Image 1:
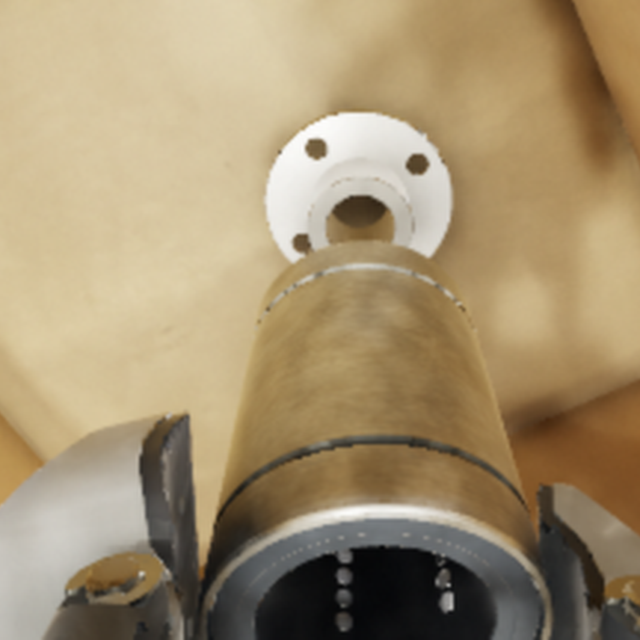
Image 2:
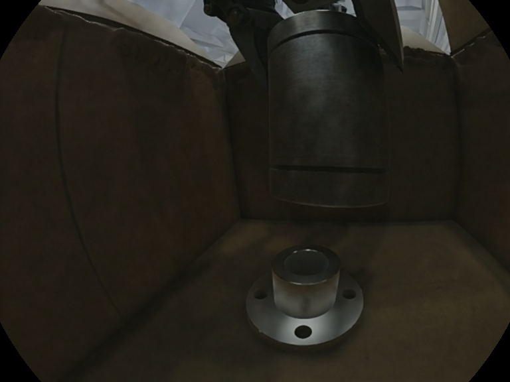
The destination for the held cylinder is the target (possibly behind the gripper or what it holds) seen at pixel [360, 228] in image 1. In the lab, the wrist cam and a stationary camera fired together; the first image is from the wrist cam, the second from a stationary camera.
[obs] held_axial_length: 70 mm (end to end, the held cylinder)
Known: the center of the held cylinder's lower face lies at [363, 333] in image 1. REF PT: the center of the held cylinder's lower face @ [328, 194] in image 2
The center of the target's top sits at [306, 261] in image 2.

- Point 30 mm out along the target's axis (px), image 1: [363, 275]
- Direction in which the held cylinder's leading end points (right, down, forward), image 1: [-0.03, -0.45, 0.89]
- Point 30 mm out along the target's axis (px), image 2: [305, 189]
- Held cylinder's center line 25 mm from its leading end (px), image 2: [329, 135]
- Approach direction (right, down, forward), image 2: [0.10, 0.97, 0.24]
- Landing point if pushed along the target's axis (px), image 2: [327, 242]
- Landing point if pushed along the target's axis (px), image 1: [361, 289]
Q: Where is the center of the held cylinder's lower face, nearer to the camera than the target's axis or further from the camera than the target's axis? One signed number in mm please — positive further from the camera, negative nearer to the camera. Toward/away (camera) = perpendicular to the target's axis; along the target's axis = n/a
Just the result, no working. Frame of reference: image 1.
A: 17.8
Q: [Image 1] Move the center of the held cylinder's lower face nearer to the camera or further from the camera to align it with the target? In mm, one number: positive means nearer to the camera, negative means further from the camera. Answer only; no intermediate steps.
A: 17.8
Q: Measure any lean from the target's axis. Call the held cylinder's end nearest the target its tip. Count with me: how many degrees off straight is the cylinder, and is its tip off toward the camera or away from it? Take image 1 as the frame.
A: 8 degrees, toward the camera.
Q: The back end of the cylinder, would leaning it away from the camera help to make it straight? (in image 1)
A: No
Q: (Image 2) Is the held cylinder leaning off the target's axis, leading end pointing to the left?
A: Yes
